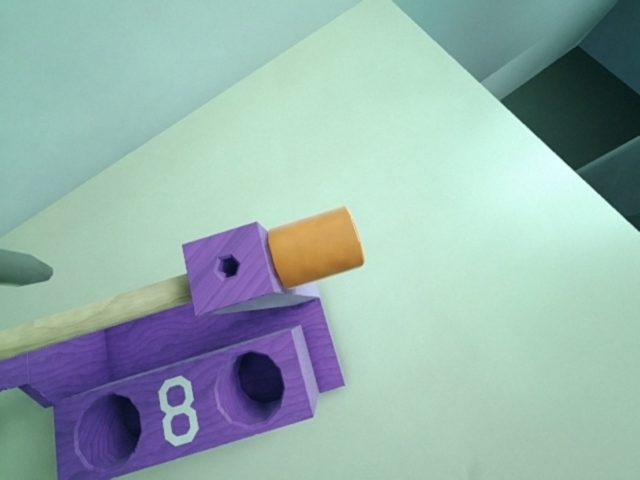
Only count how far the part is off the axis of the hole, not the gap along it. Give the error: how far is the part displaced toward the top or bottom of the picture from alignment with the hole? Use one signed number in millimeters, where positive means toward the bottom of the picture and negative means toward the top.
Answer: +7 mm

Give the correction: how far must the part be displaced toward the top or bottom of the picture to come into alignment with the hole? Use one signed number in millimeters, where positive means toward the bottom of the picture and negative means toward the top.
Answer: -7 mm

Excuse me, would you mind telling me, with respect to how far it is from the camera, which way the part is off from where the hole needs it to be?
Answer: Too far from the camera

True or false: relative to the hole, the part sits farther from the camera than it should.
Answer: True
